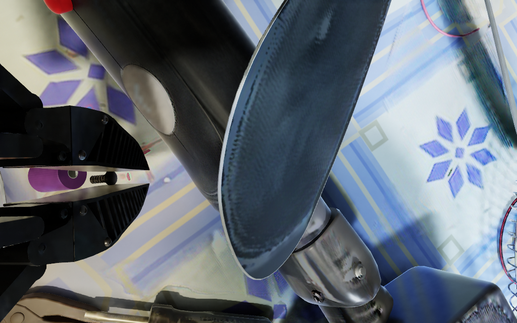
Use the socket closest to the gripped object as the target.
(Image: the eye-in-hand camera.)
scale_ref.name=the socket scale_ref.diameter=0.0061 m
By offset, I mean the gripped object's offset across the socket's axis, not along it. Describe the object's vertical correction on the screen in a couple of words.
Move it up
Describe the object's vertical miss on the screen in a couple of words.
Too far down
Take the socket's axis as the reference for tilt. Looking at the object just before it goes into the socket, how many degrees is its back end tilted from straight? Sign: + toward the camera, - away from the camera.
-4°
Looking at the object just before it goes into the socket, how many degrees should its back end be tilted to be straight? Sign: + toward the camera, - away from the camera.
+4°
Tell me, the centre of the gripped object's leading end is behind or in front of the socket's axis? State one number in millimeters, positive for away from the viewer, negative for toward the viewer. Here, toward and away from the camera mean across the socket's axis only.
0
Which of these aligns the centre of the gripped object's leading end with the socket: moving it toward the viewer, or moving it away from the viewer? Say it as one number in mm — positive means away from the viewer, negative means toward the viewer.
0
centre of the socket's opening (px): (73, 172)
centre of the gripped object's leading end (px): (89, 180)
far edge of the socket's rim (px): (77, 172)
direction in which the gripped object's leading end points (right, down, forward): [-0.96, 0.09, 0.28]
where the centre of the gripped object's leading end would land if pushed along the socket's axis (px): (73, 181)
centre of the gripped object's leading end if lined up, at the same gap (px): (89, 170)
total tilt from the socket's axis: 4 degrees
